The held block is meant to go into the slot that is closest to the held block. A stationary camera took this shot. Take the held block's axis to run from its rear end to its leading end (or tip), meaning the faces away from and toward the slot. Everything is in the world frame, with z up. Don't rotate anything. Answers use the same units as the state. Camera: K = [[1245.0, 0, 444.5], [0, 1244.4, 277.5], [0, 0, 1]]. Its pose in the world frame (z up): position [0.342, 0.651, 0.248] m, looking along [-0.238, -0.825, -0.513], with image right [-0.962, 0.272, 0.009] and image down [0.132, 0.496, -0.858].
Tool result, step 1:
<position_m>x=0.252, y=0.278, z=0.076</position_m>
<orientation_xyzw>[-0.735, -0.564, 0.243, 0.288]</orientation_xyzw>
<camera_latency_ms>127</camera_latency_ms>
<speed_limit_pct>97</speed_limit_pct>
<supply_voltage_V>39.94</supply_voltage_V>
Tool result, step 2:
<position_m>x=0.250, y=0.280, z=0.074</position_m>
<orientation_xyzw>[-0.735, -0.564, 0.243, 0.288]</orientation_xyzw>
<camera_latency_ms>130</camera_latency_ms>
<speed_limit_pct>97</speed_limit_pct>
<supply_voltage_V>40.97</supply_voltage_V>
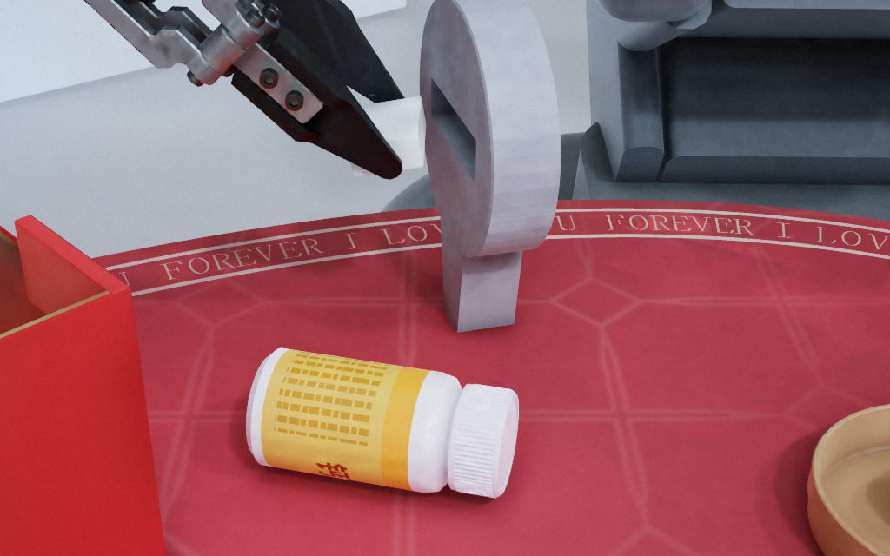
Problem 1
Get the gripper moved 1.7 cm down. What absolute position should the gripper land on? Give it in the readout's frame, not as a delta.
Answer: x=0.250, y=0.280, z=0.057

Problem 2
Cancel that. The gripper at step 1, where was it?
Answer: x=0.252, y=0.278, z=0.076

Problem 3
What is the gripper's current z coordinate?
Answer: 0.074
